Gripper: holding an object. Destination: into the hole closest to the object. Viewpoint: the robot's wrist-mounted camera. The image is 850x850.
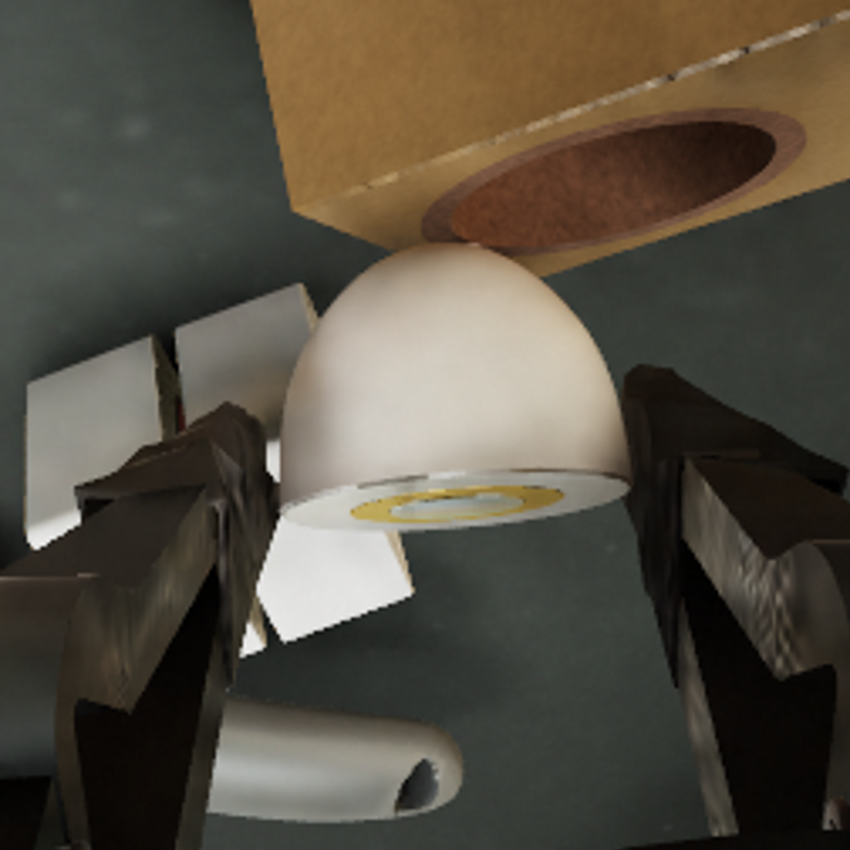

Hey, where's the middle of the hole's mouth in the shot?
[612, 189]
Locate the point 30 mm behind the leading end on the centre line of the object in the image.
[457, 507]
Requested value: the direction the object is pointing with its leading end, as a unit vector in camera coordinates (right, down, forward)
[-0.08, -0.97, 0.23]
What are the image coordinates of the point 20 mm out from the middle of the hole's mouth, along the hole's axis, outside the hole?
[652, 354]
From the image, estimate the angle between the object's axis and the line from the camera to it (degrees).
73°
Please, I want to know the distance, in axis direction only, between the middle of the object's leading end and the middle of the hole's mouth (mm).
3 mm
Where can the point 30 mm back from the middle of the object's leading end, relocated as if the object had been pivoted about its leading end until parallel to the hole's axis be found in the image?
[491, 502]
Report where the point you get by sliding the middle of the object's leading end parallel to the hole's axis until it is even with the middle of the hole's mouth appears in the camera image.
[431, 227]
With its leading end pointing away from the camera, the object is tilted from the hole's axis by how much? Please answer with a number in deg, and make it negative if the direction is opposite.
2
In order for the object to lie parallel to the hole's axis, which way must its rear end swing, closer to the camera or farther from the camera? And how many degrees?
Farther, 2°
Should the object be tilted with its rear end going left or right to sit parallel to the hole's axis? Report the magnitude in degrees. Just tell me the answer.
Right, 7°
